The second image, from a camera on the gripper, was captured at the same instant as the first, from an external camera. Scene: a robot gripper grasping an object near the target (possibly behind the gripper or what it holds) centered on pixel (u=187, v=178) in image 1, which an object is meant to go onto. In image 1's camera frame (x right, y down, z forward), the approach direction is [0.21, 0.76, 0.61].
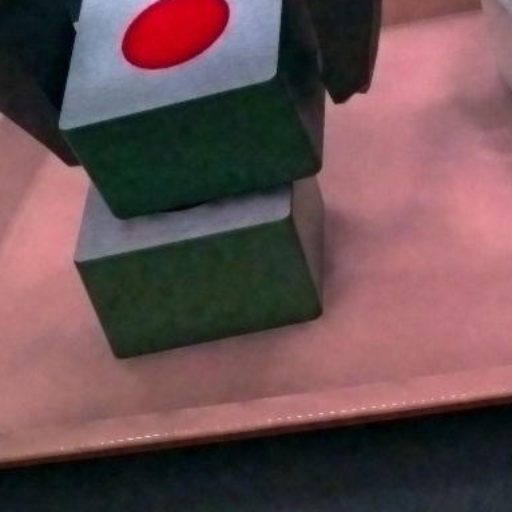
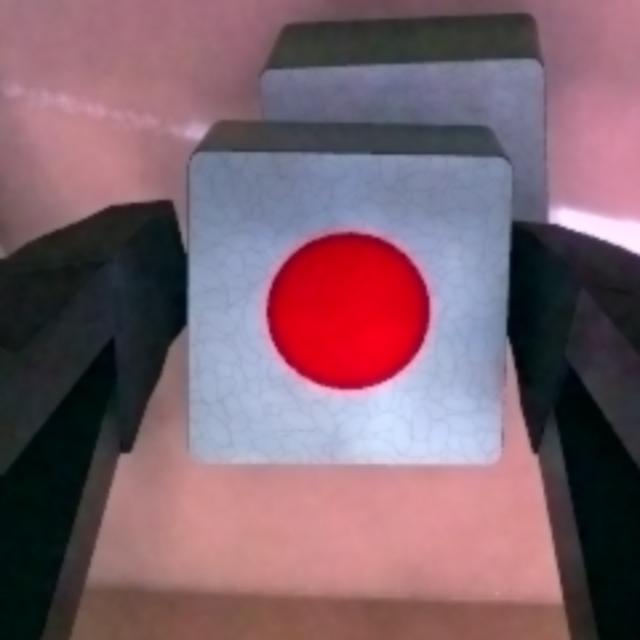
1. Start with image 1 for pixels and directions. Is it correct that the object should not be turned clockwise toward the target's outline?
Yes
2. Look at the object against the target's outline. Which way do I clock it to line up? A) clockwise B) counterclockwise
B
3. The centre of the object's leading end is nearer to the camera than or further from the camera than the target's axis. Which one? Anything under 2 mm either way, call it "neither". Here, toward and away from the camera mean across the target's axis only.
Further
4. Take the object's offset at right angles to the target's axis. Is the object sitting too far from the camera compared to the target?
Yes
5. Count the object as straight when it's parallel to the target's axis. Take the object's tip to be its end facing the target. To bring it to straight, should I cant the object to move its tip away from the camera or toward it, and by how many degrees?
Tip toward the camera, 10°
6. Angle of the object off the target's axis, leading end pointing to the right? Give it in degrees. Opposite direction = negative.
+7
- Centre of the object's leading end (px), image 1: (225,123)
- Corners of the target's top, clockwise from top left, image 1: (95,145), (296,101), (291,216), (69,263)
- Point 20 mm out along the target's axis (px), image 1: (150,75)
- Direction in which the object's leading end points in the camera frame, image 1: [0.29, 0.61, 0.74]
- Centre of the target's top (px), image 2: (408,197)
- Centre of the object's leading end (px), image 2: (350,261)
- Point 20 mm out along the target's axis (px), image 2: (400,267)
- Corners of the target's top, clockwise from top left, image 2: (254,68), (546,56), (552,318), (281,326)
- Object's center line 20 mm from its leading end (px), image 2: (348,308)
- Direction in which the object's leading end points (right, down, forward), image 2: [-0.05, -0.15, 0.99]
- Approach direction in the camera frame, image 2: [0.03, -0.35, 0.94]
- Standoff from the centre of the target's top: 5.1 mm
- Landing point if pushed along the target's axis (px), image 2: (353,244)
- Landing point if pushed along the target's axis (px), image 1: (233,149)
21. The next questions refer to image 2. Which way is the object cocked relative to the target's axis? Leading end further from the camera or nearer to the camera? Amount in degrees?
Further, 12 degrees
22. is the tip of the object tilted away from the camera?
yes
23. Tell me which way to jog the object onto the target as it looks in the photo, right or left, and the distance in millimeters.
Right, 6.2 millimeters
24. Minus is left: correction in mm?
6.2 mm
